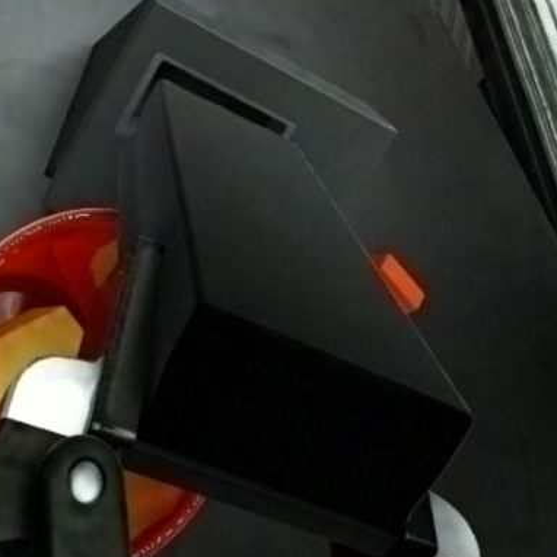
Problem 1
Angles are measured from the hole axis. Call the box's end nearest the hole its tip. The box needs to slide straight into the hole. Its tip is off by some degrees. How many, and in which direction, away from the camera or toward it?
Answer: 3 degrees, toward the camera.
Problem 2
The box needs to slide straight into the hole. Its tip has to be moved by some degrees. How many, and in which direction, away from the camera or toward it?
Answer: 3 degrees, away from the camera.
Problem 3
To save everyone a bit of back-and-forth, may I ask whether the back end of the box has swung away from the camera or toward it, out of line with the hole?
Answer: Away
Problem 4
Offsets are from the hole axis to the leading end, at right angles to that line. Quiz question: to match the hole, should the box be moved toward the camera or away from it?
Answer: Away from it
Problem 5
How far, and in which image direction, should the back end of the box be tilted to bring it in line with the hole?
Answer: 2° to the left
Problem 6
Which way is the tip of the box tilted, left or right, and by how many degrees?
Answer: Left, 2 degrees
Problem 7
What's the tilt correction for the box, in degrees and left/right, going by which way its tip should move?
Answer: 2° right
